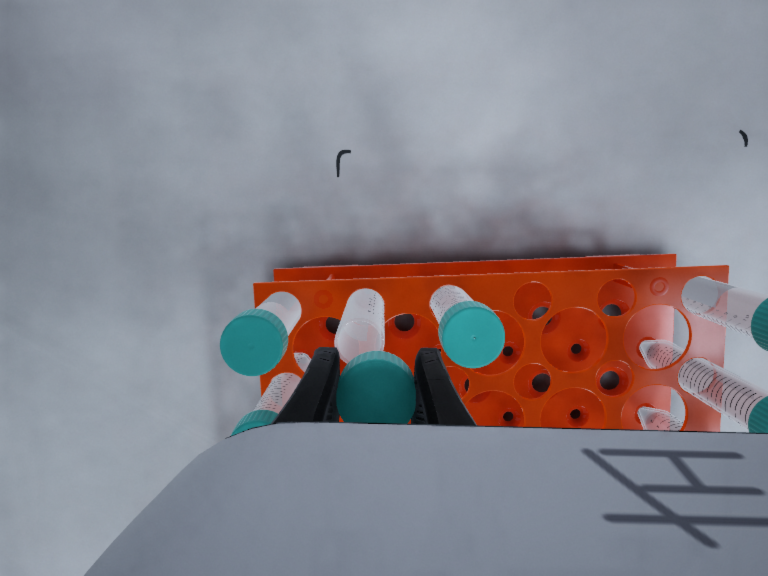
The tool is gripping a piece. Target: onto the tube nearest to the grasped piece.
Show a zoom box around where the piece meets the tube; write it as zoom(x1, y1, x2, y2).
zoom(300, 300, 450, 450)
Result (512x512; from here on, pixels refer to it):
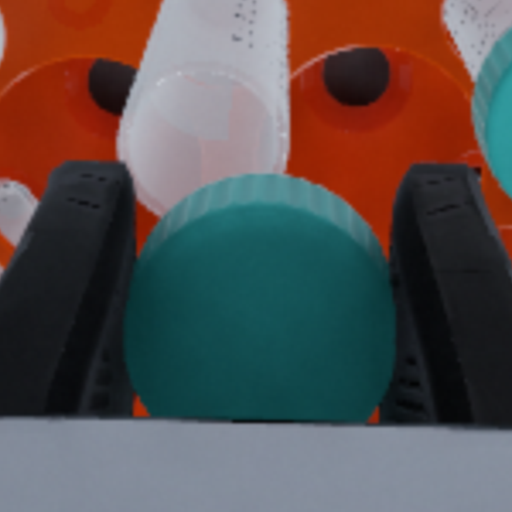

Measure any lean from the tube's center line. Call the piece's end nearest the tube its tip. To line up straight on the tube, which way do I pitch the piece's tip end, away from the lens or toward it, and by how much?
Toward the lens, 3.4°

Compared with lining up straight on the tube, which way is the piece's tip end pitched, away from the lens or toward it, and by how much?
Away from the lens, 3.4°

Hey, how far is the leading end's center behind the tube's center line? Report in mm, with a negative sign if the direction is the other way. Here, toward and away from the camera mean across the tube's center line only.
3.9

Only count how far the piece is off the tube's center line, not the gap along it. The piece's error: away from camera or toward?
Away from the camera.

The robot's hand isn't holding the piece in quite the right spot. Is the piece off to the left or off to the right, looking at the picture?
It's off to the right.
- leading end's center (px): (262, 302)
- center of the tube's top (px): (203, 145)
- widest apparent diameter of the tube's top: 173 px
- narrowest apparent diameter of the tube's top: 166 px
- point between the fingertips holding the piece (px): (263, 239)
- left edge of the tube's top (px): (116, 137)
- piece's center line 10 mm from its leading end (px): (260, 338)
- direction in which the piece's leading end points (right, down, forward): [0.00, -0.10, 1.00]
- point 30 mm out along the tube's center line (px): (188, 236)
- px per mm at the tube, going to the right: 10.3

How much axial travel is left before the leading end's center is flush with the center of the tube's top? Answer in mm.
Can't tell exactly from nearly end-on: probably 16 to 36 mm. A look from the side would settle it.
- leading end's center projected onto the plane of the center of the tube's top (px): (266, 190)
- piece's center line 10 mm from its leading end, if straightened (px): (260, 345)
